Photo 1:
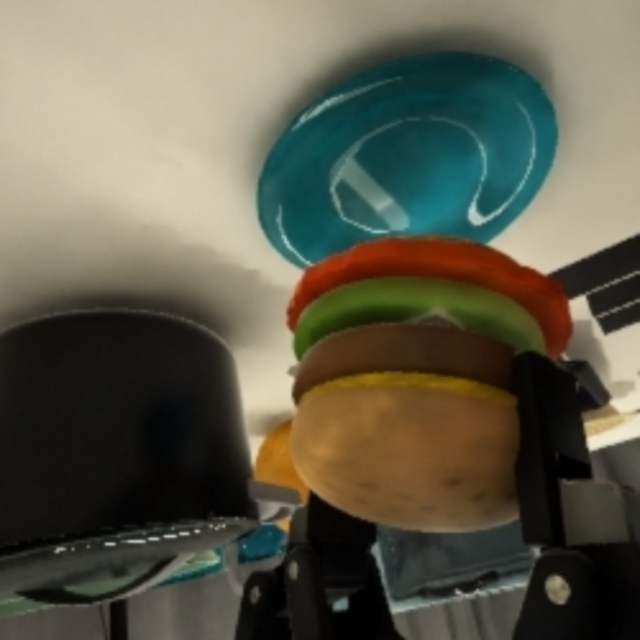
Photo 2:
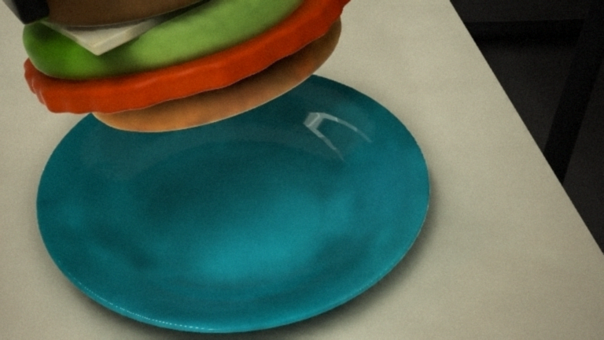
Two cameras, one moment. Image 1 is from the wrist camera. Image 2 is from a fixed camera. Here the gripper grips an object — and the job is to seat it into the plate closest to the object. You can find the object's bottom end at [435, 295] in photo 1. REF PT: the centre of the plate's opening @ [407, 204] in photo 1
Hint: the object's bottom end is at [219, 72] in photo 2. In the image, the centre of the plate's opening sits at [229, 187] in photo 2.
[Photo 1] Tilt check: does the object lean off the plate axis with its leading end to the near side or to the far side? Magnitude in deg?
far side, 9°
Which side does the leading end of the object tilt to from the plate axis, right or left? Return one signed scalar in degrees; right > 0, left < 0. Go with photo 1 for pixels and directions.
18
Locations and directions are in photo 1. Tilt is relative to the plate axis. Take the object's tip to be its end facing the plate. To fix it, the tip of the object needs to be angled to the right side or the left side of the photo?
It needs to be angled to the left side.
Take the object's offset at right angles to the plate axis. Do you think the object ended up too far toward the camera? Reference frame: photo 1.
No
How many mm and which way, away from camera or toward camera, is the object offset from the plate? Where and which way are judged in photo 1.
1 mm away from the camera.
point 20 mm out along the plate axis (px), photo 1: [424, 253]
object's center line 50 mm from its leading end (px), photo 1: [423, 460]
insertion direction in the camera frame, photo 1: [-0.23, -0.87, 0.44]
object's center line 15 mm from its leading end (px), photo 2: [198, 14]
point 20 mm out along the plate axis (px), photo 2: [226, 122]
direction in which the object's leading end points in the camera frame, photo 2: [0.30, 0.85, 0.44]
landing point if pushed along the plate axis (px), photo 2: [225, 189]
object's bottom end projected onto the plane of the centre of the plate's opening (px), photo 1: [405, 207]
